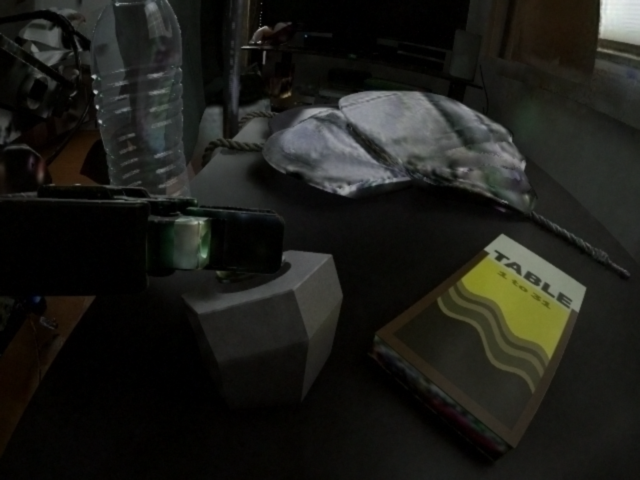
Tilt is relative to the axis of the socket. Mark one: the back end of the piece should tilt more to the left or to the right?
left
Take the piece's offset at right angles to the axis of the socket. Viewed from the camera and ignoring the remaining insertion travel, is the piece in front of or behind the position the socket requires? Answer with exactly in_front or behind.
behind
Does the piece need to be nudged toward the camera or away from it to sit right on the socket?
Toward it
